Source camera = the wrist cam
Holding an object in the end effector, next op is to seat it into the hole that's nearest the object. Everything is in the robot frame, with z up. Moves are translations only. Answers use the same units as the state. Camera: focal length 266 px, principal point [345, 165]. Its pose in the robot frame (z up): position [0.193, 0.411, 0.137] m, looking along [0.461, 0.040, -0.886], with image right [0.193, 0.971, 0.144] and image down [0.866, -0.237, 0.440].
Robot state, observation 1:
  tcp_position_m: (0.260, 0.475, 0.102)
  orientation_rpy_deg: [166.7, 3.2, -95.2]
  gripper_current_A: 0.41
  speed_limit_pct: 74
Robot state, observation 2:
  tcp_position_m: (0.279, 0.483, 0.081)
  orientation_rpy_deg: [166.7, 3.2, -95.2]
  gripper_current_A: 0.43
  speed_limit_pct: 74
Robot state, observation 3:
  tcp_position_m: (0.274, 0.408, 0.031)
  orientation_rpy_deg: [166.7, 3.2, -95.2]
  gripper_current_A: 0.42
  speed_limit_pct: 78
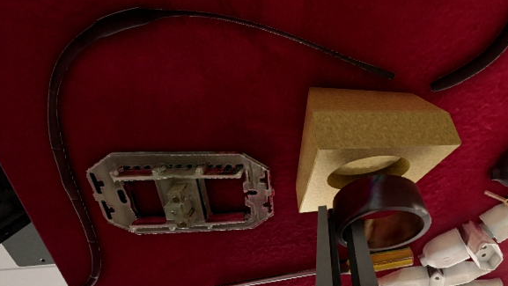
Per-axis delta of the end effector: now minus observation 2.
(-0.005, -0.075, -0.050)
